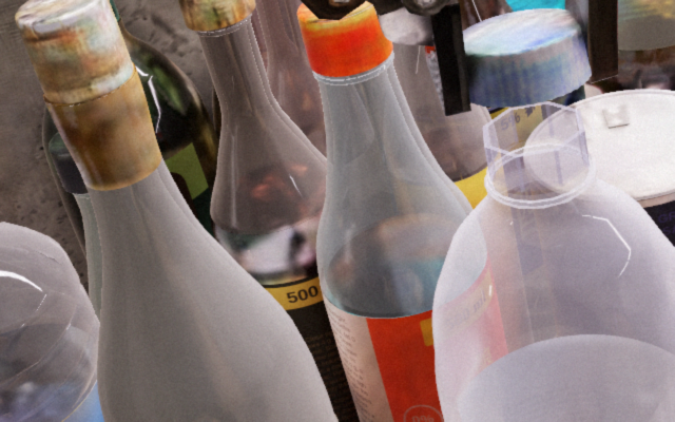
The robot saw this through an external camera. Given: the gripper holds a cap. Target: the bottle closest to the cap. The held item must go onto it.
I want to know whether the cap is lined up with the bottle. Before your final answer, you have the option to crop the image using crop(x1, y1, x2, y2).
crop(410, 20, 610, 220)
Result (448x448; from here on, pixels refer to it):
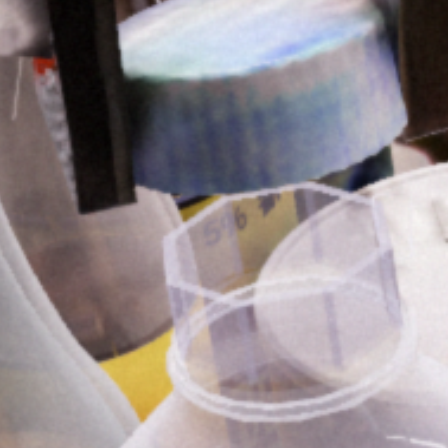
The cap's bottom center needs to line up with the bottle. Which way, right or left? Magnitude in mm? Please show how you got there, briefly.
Bottom at (261,138), bottle at (275,242)
Gap along the axis ≈ 13.8 mm
Pushed straight on, it lands at (277,242)
Its miss has a component of 2.8 px right
Scale that way ≈ 8.76 px/mm
Offset = 2.8 / 8.76 = 0.3 mm
So: left, 0.3 mm
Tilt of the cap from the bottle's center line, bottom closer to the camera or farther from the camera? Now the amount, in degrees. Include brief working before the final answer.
Bottom at (261,138)
10 mm back along its center line: (247,56)
If it were straight, that would be at (248,60)
The difference has a component of 5.2 px farther from the camera
At about 3.99 px/mm, that's 5.2 / 3.99 = 1.3 mm
Its top leans asin(1.3 / 10) = 7° that way, so its bottom points closer to the camera
So: closer, 7°
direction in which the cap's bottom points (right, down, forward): [0.22, 0.88, 0.42]
